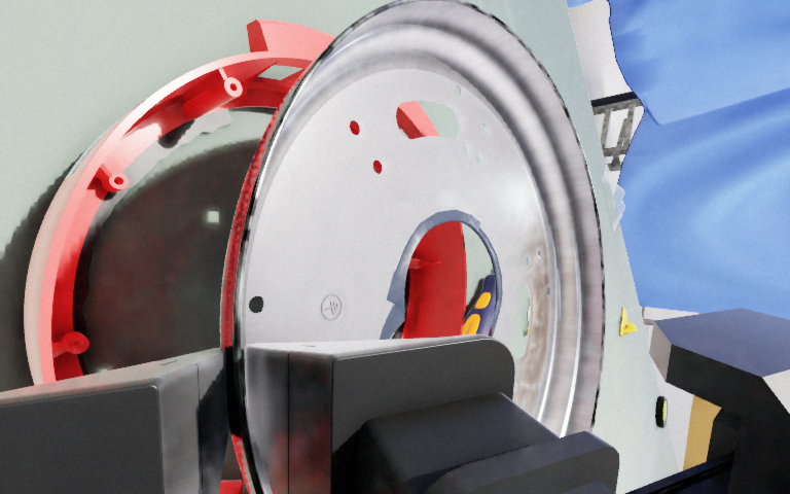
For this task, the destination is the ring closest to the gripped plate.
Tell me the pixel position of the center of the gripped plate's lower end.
(432, 291)
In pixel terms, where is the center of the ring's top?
(346, 282)
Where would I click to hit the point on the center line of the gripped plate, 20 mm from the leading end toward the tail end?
(468, 293)
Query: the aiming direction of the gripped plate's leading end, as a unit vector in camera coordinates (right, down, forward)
[-0.71, 0.05, 0.70]
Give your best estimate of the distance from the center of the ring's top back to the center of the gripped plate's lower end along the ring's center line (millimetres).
39.1 mm
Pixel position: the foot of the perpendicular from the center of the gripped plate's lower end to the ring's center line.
(407, 289)
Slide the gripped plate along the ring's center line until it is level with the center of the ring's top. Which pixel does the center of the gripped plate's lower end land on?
(371, 285)
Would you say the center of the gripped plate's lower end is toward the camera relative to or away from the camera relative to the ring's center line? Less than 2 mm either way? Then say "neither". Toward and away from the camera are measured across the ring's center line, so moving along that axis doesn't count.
Away
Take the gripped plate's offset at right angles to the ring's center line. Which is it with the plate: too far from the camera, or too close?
Too far from the camera, 17.5 mm.
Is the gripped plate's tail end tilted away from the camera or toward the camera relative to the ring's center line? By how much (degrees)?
Toward, 3°
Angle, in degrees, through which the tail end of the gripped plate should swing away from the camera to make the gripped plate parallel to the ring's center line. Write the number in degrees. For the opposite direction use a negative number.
3
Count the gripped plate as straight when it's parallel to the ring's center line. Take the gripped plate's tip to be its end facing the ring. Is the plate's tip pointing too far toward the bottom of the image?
Yes
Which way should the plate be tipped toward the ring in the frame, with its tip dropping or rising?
rising
